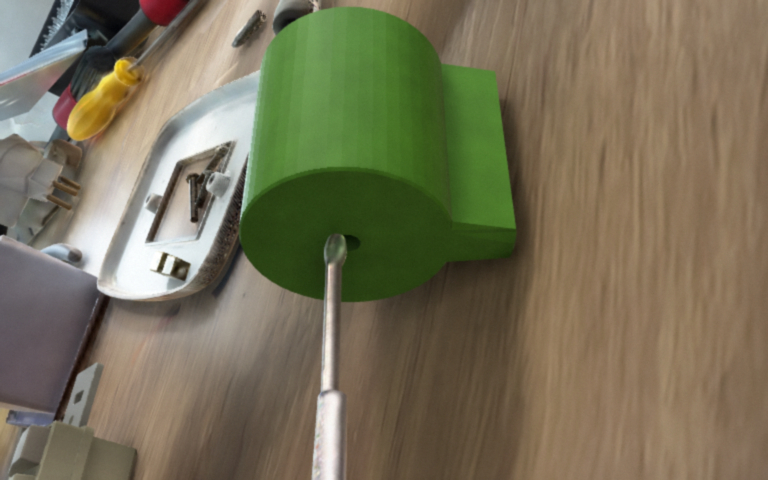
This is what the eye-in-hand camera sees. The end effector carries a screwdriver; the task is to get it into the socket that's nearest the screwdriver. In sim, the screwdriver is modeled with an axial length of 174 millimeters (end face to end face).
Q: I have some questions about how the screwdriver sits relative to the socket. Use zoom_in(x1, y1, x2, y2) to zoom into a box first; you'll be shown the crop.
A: zoom_in(240, 150, 460, 370)
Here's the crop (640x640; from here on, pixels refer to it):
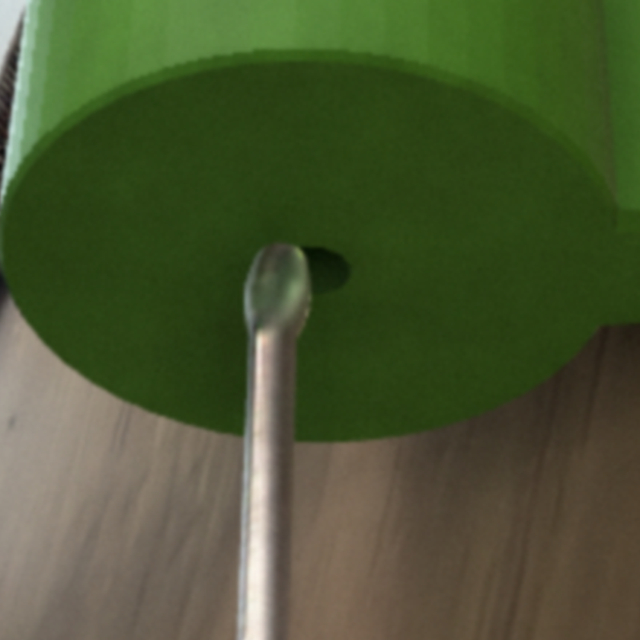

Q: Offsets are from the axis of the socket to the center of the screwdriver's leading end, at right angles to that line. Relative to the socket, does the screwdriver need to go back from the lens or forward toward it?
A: Back from the lens, 2.5 mm.

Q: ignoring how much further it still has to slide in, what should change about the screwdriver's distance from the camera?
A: make it farther

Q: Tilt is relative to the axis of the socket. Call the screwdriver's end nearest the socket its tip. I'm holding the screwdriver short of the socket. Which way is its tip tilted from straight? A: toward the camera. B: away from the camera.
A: B

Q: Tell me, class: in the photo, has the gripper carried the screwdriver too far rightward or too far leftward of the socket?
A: It has carried it too far leftward.

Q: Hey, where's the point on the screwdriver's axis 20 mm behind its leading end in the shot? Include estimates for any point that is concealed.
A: [268, 516]

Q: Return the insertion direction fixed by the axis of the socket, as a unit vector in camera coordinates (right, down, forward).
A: [0.00, -0.79, 0.62]

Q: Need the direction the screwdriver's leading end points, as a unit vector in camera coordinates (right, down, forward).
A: [0.00, -0.75, 0.66]

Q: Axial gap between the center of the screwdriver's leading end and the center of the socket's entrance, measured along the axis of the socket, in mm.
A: 1.0 mm

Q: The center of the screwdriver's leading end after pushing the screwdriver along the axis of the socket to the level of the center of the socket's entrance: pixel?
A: [280, 246]
